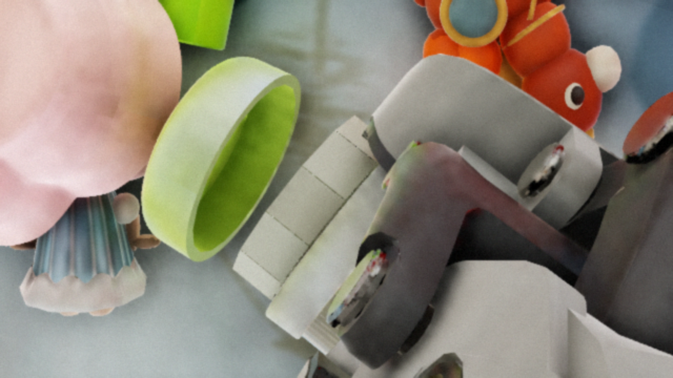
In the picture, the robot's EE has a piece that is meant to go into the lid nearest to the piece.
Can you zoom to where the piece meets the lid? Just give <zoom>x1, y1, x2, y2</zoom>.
<zoom>50, 0, 410, 360</zoom>
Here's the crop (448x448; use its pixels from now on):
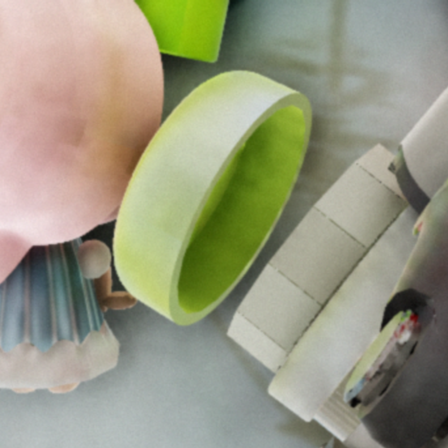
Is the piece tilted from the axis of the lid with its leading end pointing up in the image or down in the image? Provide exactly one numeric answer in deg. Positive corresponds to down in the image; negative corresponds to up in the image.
-10
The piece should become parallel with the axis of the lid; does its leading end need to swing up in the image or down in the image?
down
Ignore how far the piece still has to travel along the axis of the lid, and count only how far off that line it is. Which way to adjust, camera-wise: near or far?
Far.
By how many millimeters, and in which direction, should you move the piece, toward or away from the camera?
11 mm away from the camera
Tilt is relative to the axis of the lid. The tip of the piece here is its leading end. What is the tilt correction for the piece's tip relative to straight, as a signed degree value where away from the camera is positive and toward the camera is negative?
+6°
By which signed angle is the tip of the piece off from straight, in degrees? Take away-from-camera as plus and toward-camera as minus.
-6°
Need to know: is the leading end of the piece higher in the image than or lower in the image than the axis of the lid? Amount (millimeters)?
1 mm higher
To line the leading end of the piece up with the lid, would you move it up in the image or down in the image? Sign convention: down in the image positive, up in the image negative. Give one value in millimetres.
1
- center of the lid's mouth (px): (244, 211)
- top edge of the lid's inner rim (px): (300, 109)
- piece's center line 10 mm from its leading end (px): (357, 281)
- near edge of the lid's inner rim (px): (210, 193)
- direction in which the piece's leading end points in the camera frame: [-0.78, -0.62, 0.08]
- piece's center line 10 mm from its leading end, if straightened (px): (363, 270)
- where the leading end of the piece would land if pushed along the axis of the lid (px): (229, 198)
